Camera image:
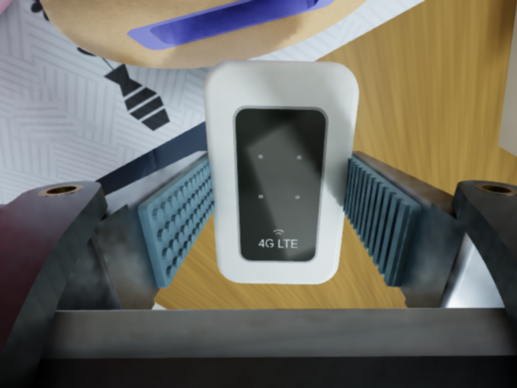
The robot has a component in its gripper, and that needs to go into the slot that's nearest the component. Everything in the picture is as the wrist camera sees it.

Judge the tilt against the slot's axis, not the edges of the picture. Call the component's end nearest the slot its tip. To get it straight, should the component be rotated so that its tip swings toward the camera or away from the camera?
Away from the camera
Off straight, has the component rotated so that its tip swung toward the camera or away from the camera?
Toward the camera
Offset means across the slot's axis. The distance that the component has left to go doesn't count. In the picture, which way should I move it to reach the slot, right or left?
left
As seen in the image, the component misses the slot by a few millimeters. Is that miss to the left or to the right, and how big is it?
To the right, 12.0 mm
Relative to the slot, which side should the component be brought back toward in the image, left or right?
Left
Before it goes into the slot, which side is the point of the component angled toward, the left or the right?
It's angled toward the right.
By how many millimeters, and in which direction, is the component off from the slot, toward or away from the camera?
1.5 mm toward the camera
